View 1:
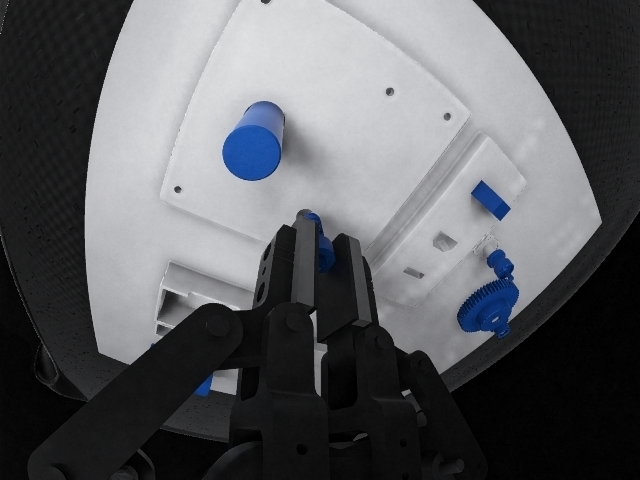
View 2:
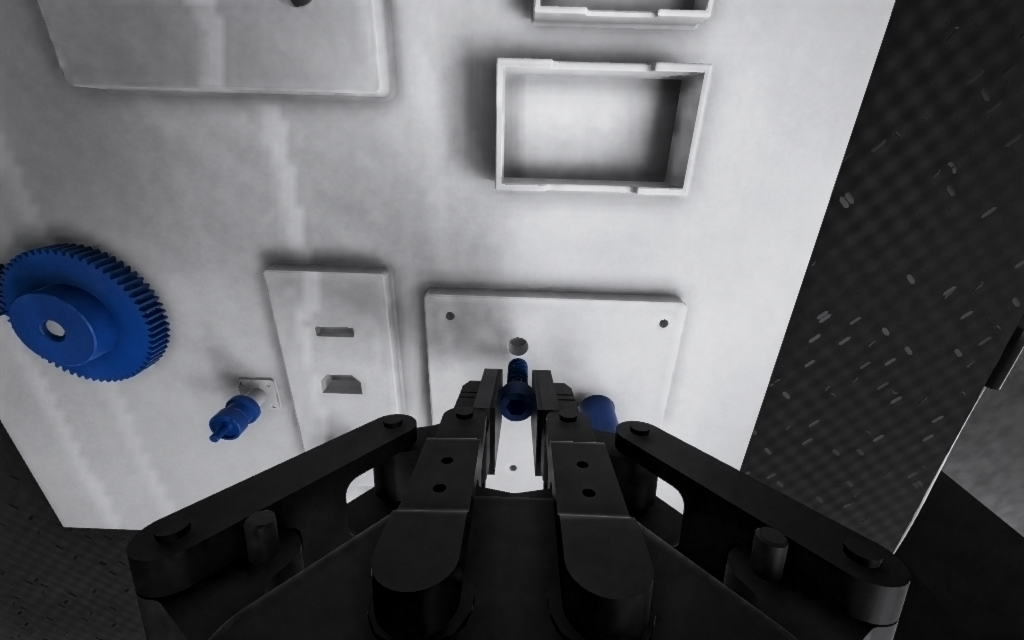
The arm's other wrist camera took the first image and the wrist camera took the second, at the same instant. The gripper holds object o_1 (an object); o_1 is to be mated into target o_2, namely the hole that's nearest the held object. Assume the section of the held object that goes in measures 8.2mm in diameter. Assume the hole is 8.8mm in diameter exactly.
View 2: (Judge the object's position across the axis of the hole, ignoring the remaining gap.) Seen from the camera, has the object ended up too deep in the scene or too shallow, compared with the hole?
Too deep
